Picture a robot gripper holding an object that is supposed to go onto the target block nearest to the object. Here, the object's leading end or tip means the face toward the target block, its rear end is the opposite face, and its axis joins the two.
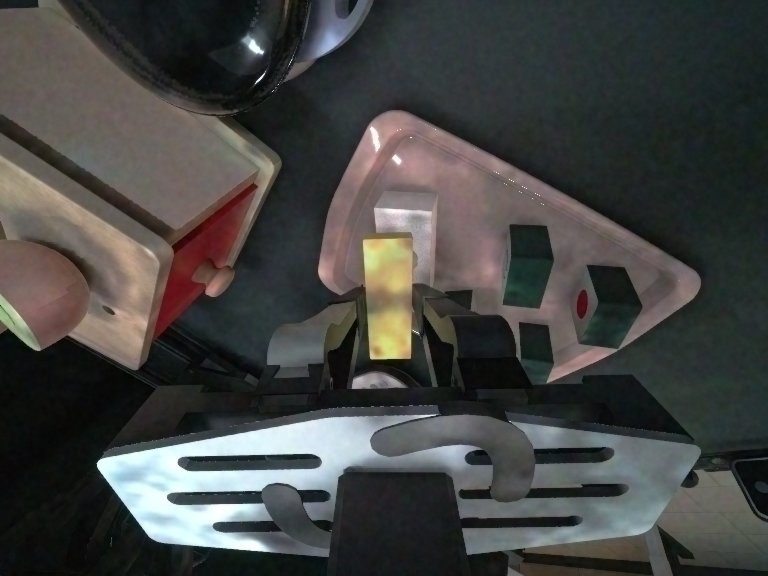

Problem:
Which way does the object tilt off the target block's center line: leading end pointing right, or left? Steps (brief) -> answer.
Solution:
Leading end at (389, 296)
10 mm back along its center line: (389, 305)
If it were straight, that would be at (384, 308)
The difference has a component of 3.4 px right
At about 1.85 px/mm, that's 3.4 / 1.85 = 1.8 mm
Its rear end leans asin(1.8 / 10) = 10° that way, so its leading end points left
Answer: left
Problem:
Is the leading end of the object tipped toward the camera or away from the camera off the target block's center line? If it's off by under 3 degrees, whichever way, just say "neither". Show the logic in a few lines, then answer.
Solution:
Leading end at (389, 296)
10 mm back along its center line: (389, 305)
If it were straight, that would be at (384, 308)
The difference has a component of 3.6 px toward the camera
At about 1.26 px/mm, that's 3.6 / 1.26 = 2.9 mm
Its rear end leans asin(2.9 / 10) = 17° that way, so its leading end points away from the camera
Answer: away
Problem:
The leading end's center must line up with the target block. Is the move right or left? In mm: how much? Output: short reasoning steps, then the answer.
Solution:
Leading end at (389, 296), target block at (403, 259)
Gap along the axis ≈ 35.9 mm
Pushed straight on, it lands at (402, 259)
Its miss has a component of 0.4 px left
Scale that way ≈ 1.55 px/mm
Offset = 0.4 / 1.55 = 0.3 mm
Answer: 0.3 mm right
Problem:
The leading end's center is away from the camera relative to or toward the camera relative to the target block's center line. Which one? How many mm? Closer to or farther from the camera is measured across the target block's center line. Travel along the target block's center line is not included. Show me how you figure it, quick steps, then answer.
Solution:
Leading end at (389, 296), target block at (403, 259)
Gap along the axis ≈ 35.9 mm
Pushed straight on, it lands at (402, 259)
Its miss has a component of 0.2 px toward the camera
Scale that way ≈ 1.22 px/mm
Offset = 0.2 / 1.22 = 0.2 mm
Answer: 0.2 mm toward
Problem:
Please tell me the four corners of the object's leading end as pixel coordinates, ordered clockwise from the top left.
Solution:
(363, 233), (411, 231), (410, 348), (370, 349)
